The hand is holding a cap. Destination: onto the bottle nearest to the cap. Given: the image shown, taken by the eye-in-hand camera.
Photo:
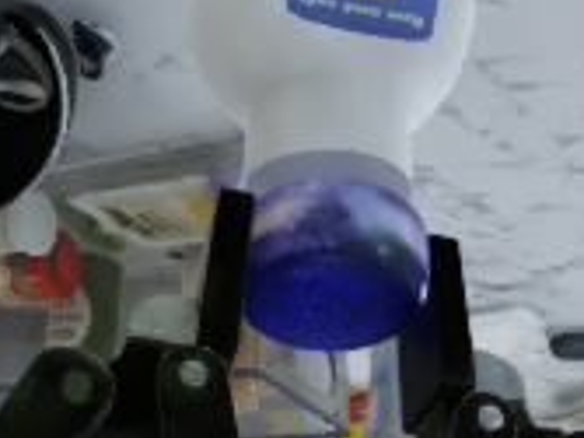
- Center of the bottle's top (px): x=327, y=194
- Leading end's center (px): x=330, y=241
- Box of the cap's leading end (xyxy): [235, 176, 427, 295]
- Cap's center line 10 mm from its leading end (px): x=329, y=280
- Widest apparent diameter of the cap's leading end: 192 px
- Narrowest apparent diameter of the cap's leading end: 119 px
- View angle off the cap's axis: 51 degrees
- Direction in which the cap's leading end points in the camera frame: [-0.04, -0.78, 0.62]
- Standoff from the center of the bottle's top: 10.6 mm
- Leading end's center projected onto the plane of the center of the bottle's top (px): x=330, y=196
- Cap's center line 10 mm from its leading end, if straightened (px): x=330, y=286

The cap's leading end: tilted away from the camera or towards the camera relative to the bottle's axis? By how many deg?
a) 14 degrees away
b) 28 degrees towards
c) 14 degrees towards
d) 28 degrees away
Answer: a
